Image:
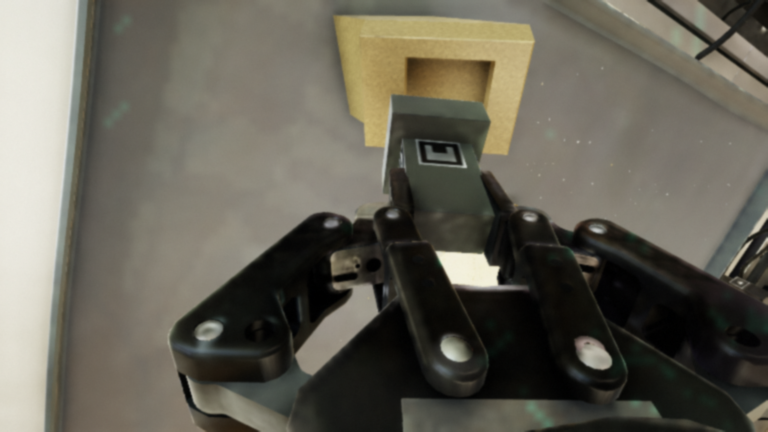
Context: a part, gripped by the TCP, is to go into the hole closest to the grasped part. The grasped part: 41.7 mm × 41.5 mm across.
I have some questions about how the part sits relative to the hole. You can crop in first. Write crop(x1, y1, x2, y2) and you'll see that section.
crop(300, 20, 580, 300)
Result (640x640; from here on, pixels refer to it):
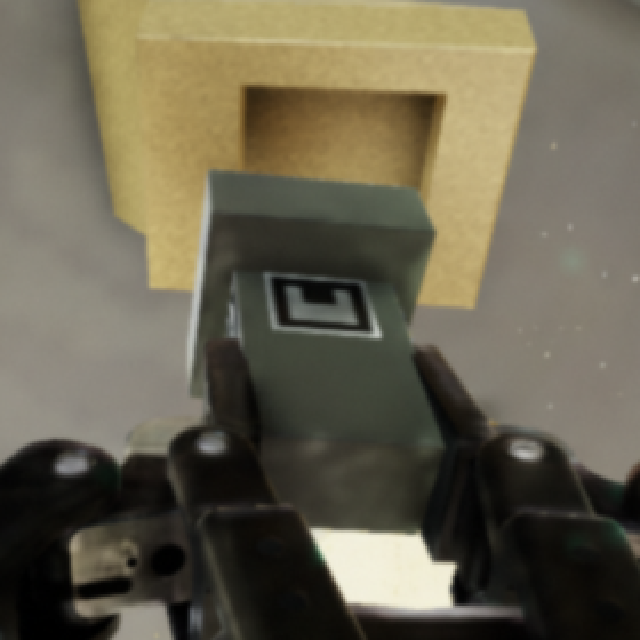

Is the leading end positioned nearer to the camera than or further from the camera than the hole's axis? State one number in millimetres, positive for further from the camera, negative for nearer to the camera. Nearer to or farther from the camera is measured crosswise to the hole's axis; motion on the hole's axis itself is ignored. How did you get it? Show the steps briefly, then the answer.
Leading end at (295, 271), hole at (333, 182)
Gap along the axis ≈ 35.5 mm
Pushed straight in, it lands at (302, 185)
Its miss has a component of 3.7 px further from the camera
Scale that way ≈ 3.87 px/mm
Offset = 3.7 / 3.87 = 1.0 mm
=> 1.0

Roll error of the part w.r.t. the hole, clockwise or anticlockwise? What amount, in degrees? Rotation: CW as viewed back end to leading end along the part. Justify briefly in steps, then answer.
Across its leading end, its midline runs from (196, 263) to (393, 279)
Matched to the hole, that would run from (196, 273) to (395, 270)
So it's rolled about 6° clockwise
=> 6° clockwise

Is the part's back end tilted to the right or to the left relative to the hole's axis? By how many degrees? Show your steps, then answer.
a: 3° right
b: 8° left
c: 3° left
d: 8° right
Leading end at (295, 271)
50 mm back along its center line: (325, 419)
If it were straight, that would be at (282, 438)
The difference has a component of 41.6 px to the right
At about 5.91 px/mm, that's 41.6 / 5.91 = 7.0 mm
Its back end leans asin(7.0 / 50) = 8° that way, so its leading end points to the left
=> d

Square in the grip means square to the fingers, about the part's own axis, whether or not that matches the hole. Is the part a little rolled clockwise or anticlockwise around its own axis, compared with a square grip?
clockwise

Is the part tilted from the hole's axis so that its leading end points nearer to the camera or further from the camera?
further
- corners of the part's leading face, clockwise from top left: (207, 168), (417, 186), (371, 361), (187, 347)
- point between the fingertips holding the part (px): (315, 384)
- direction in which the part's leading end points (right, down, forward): [-0.02, -0.64, 0.77]
